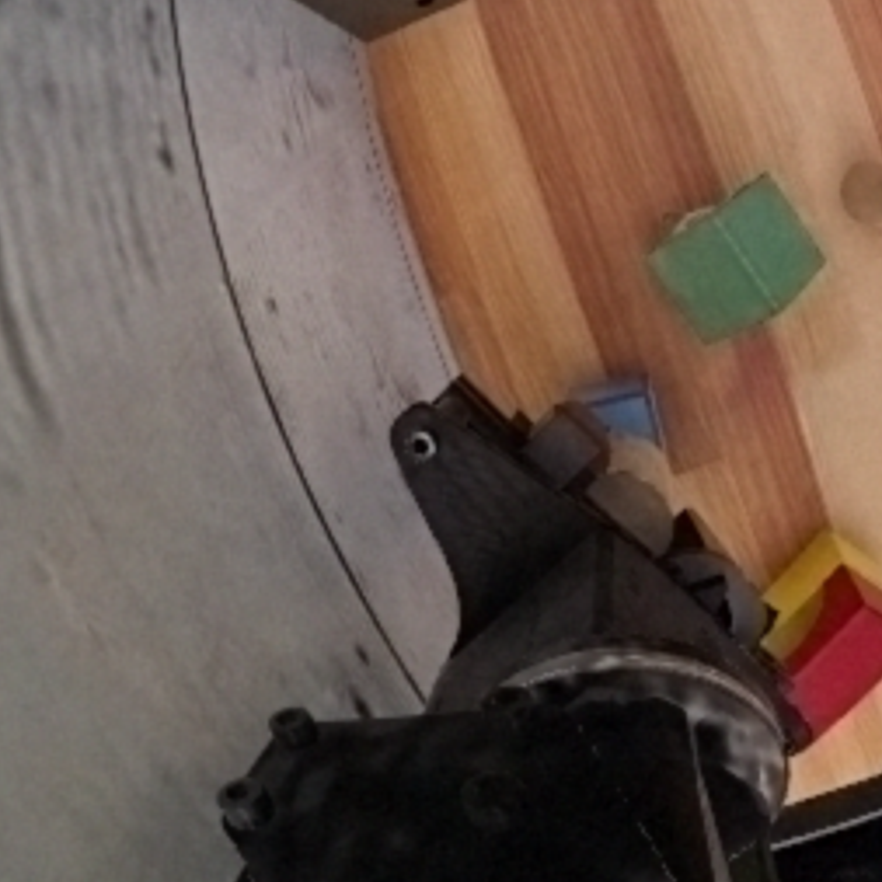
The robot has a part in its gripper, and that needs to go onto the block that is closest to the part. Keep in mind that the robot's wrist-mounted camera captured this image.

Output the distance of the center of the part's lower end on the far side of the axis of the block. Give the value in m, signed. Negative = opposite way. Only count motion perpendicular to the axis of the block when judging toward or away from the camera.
0.0003
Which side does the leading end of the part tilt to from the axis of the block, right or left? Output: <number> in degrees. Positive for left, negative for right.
-1
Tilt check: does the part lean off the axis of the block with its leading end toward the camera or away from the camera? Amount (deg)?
Toward, 1 degree
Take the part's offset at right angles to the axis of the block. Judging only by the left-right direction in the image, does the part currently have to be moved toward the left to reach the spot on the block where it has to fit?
Yes
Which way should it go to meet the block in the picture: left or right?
Left
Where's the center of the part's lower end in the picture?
[618, 480]
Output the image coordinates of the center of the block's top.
[614, 445]
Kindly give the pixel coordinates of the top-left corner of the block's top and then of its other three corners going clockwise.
[558, 411], [647, 389], [670, 477], [583, 497]
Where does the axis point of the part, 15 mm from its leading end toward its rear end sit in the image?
[615, 503]
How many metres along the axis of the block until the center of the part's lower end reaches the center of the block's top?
Can't tell exactly from this far: roughly 0.0210 to 0.0440 m. A closer look would help.
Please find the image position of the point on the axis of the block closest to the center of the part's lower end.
[610, 479]
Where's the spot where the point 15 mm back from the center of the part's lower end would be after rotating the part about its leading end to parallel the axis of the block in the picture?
[616, 502]
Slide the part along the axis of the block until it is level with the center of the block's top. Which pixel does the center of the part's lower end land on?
[621, 446]
